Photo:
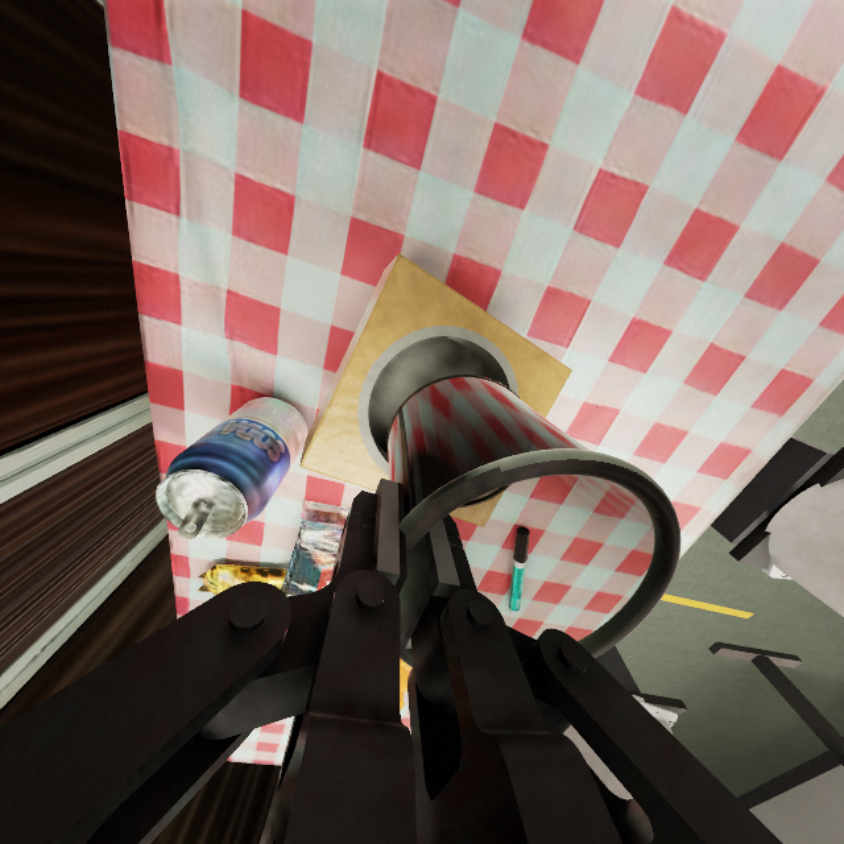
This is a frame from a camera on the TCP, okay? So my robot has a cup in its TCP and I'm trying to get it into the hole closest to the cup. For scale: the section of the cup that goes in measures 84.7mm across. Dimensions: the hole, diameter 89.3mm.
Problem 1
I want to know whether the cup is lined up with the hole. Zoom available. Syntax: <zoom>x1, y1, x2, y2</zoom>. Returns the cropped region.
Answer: <zoom>330, 260, 750, 680</zoom>
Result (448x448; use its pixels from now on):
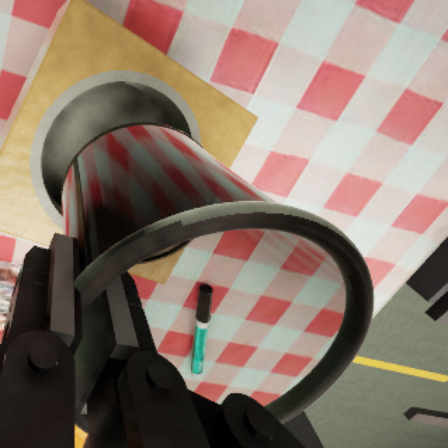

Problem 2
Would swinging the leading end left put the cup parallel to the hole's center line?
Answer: Yes

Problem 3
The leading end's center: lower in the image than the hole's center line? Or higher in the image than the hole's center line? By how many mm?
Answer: Lower, 16 mm

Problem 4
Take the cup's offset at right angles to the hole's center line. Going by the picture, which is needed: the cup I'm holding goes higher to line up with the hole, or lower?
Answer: higher

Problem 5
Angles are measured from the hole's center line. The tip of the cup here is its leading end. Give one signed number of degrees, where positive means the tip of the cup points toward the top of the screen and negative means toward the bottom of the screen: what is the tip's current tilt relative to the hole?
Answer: 6.5

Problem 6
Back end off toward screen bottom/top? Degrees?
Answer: Toward screen bottom, 6.5°

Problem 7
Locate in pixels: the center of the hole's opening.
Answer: (121, 163)

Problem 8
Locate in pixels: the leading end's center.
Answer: (138, 196)

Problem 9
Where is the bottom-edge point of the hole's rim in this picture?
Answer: (120, 236)

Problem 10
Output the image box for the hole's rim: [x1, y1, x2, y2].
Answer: [41, 81, 193, 236]

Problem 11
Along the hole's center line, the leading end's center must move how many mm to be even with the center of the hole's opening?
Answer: 11 mm

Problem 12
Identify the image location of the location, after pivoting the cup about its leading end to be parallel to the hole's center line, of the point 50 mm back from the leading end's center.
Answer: (188, 238)

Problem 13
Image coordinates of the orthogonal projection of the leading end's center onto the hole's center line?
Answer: (129, 168)

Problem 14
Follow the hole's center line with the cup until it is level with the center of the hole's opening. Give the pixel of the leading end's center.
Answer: (131, 190)
